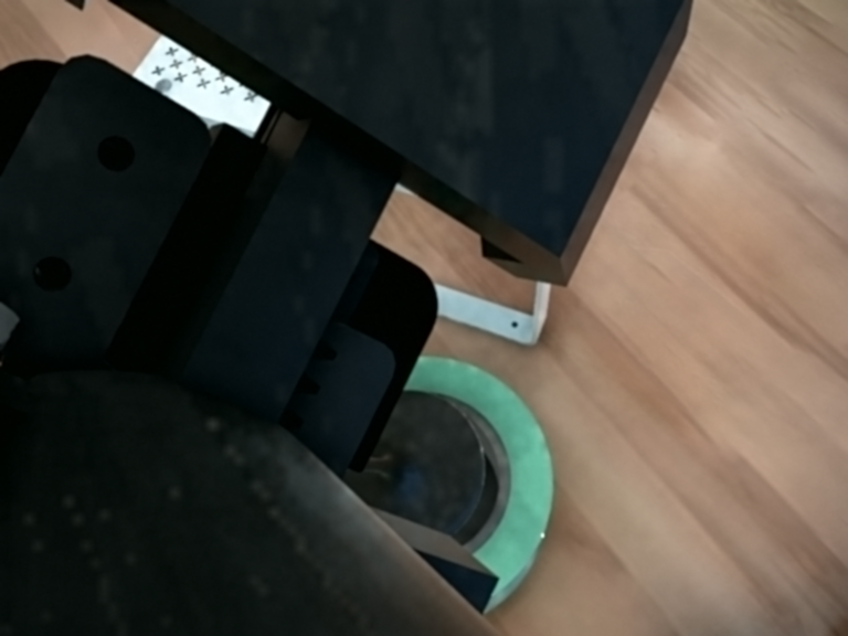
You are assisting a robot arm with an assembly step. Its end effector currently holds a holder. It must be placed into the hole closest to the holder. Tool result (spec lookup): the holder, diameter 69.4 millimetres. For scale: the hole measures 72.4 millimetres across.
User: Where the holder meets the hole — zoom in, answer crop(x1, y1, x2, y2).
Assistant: crop(270, 310, 590, 630)
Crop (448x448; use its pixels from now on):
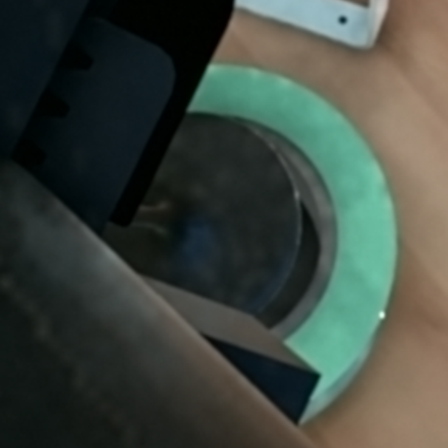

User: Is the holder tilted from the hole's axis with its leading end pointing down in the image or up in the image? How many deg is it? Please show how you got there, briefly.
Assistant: Leading end at (193, 220)
30 mm back along its center line: (163, 218)
If it were straight, that would be at (183, 194)
The difference has a component of 21.9 px down in the image
At about 3.36 px/mm, that's 21.9 / 3.36 = 6.5 mm
Its top leans asin(6.5 / 30) = 13° that way, so its leading end points up in the image
Answer: Up, 13 degrees

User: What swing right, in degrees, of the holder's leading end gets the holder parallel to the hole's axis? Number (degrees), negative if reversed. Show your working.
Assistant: Leading end at (193, 220)
30 mm back along its center line: (163, 218)
If it were straight, that would be at (183, 194)
The difference has a component of 19.6 px left
At about 3.41 px/mm, that's 19.6 / 3.41 = 5.7 mm
Its top leans asin(5.7 / 30) = 11° that way, so its leading end points right
Answer: -11

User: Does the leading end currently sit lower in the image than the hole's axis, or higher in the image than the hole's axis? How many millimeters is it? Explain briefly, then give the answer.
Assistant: Leading end at (193, 220), hole at (210, 233)
Gap along the axis ≈ 12.9 mm
Pushed straight in, it lands at (197, 231)
Its miss has a component of 2.8 px up in the image
Scale that way ≈ 3.02 px/mm
Offset = 2.8 / 3.02 = 0.9 mm
Answer: Higher, 0.9 mm
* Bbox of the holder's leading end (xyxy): [91, 113, 300, 334]
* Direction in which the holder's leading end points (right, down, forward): [0.27, 0.21, 0.94]
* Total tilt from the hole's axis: 17 degrees
